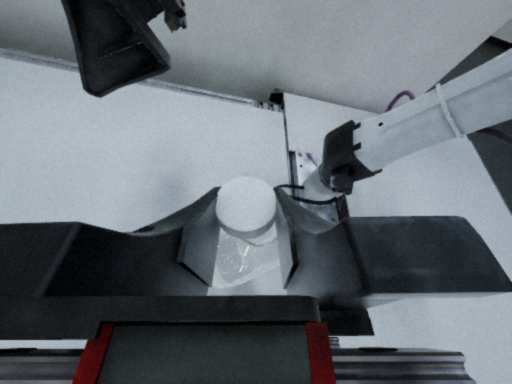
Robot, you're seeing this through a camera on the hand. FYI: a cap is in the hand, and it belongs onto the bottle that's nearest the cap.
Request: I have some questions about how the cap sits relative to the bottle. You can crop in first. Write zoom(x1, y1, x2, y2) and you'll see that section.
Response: zoom(130, 110, 310, 290)
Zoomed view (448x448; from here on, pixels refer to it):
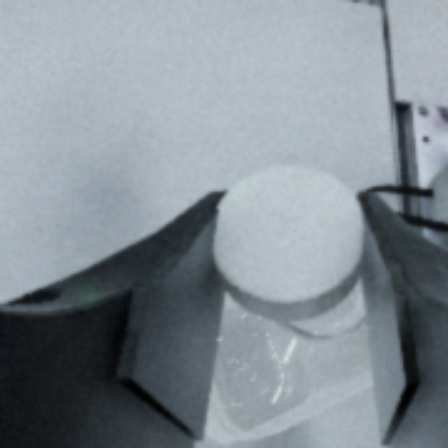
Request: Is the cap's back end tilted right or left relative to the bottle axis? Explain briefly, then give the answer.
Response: Lower end at (290, 250)
10 mm back along its center line: (288, 232)
If it were straight, that would be at (298, 236)
The difference has a component of 10.5 px left
At about 3.97 px/mm, that's 10.5 / 3.97 = 2.6 mm
Its back end leans asin(2.6 / 10) = 15° that way, so its lower end points right
=> left
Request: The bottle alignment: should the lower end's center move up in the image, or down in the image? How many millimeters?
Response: up, 4.1 mm
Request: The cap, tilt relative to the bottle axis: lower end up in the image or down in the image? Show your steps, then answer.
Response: Lower end at (290, 250)
10 mm back along its center line: (288, 232)
If it were straight, that would be at (298, 236)
The difference has a component of 3.6 px up in the image
At about 3.75 px/mm, that's 3.6 / 3.75 = 1.0 mm
Its back end leans asin(1.0 / 10) = 6° that way, so its lower end points down in the image
=> down
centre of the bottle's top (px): (331, 265)
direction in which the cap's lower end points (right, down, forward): [0.02, 0.52, 0.86]
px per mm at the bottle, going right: 3.1
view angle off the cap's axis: 26 degrees
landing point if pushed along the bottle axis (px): (275, 274)
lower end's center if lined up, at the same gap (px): (352, 241)
